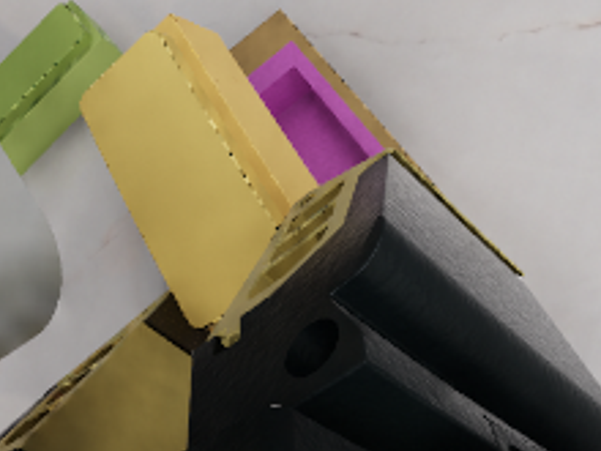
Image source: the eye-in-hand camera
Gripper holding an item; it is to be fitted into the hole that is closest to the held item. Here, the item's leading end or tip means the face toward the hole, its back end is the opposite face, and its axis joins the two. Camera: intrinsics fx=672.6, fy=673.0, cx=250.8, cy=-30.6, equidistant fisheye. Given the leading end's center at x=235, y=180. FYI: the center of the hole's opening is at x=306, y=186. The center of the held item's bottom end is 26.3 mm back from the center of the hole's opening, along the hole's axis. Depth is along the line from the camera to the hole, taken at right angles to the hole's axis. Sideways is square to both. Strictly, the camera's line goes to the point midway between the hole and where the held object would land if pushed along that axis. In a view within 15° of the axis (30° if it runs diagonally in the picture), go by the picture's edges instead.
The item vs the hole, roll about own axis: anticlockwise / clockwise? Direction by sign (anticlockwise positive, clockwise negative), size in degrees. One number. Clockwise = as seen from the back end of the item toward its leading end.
-4.7
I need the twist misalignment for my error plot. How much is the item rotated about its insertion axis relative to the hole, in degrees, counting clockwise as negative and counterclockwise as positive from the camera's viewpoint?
-4.7°
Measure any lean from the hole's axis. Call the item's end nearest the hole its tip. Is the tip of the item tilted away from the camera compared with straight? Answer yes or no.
yes
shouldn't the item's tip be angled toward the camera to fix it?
yes
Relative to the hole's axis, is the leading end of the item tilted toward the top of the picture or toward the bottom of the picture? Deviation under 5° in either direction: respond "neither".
up
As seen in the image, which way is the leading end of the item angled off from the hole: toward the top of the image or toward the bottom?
top
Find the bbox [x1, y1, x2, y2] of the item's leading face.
[130, 33, 368, 337]
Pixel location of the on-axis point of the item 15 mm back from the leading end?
x=197, y=176
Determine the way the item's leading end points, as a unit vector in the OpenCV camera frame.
[0.50, 0.32, 0.81]
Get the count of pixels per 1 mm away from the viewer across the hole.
3.3
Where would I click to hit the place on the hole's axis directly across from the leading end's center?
x=261, y=147
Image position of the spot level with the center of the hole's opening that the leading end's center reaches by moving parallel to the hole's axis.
x=282, y=215
